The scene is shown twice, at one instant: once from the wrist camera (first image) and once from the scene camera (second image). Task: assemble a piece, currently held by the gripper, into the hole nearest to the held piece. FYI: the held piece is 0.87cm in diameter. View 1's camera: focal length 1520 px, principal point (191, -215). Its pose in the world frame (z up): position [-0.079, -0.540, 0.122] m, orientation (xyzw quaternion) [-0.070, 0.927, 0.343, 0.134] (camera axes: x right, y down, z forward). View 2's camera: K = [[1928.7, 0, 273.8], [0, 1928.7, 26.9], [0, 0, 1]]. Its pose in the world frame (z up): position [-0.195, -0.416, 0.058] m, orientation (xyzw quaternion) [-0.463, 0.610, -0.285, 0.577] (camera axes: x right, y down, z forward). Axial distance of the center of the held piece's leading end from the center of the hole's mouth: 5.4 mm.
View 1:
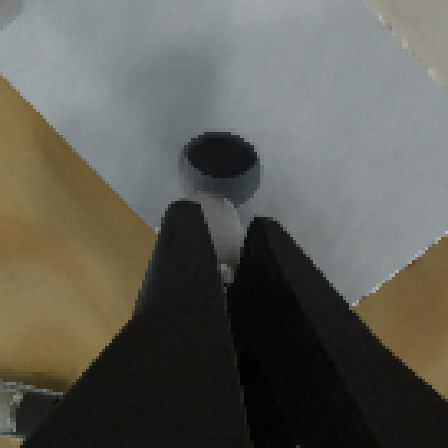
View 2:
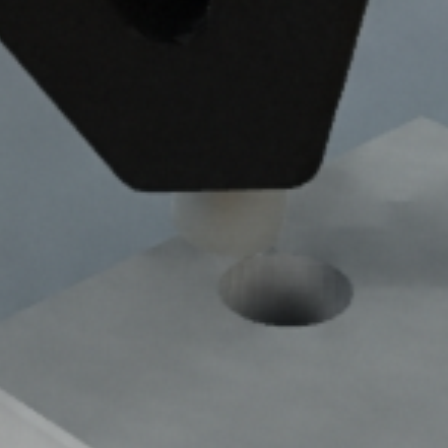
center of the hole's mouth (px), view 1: (219, 171)
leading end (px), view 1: (203, 226)
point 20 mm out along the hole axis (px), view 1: (210, 252)
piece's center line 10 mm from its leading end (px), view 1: (215, 258)
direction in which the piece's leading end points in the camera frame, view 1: [-0.14, -0.08, 0.99]
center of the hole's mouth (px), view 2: (285, 289)
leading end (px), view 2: (227, 218)
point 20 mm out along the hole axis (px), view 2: (297, 56)
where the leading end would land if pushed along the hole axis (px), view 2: (225, 278)
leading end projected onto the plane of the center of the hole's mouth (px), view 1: (205, 205)
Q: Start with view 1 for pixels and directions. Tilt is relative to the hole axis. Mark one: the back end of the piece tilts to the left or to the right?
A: right
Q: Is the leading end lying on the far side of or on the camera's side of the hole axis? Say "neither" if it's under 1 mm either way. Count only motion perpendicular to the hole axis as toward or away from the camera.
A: far side
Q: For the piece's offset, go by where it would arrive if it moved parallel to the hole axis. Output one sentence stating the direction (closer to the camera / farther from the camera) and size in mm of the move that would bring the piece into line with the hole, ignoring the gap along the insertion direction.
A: Move it 4.8 mm closer to the camera.
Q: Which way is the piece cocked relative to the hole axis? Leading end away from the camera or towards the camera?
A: away
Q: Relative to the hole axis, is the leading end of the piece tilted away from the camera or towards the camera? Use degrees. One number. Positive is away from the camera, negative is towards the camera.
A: 8
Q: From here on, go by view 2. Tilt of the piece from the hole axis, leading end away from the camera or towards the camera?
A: away
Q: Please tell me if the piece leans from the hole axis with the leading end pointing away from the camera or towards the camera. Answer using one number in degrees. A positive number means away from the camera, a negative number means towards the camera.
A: 11
